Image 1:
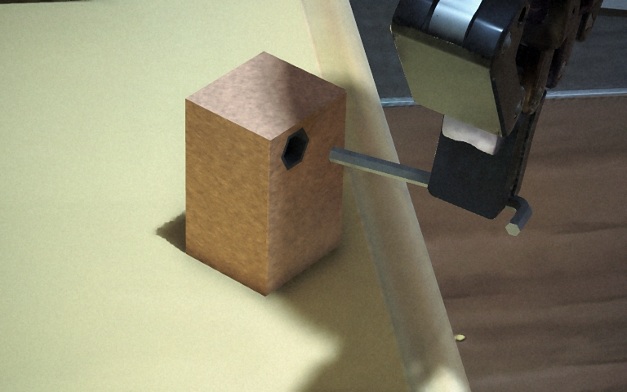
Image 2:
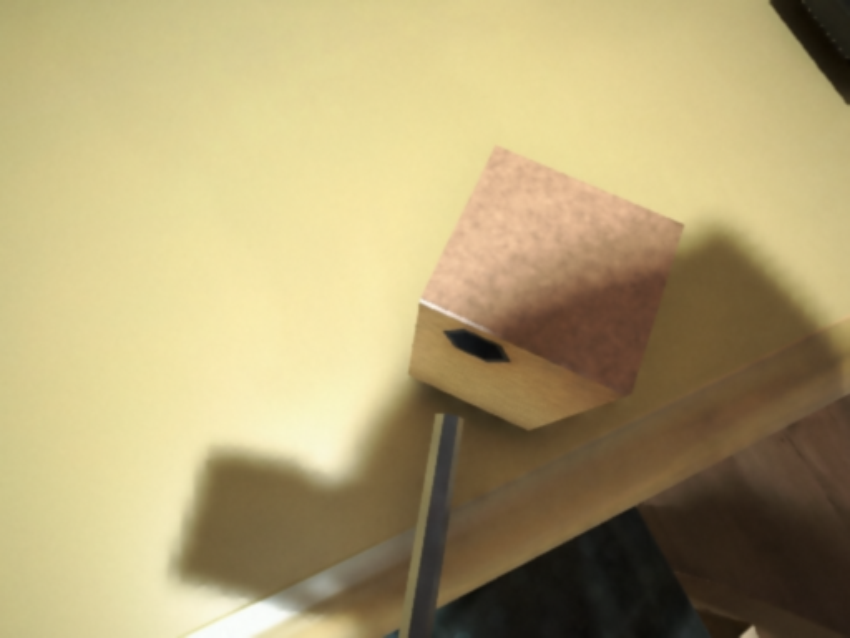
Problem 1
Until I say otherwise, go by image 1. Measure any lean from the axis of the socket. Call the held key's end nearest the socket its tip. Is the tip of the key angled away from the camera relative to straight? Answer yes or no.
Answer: no
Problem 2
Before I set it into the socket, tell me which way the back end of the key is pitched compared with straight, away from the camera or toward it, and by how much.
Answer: Away from the camera by 10°
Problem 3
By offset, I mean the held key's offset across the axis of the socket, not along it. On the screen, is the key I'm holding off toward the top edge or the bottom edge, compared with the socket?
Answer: top
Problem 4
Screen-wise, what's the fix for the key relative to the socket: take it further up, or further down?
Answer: Take it further down on the screen.
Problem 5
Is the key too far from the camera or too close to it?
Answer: Too close to the camera, by 2.6 mm.
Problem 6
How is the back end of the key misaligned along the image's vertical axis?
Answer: Tilted up
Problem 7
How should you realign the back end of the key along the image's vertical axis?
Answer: Tilt it down
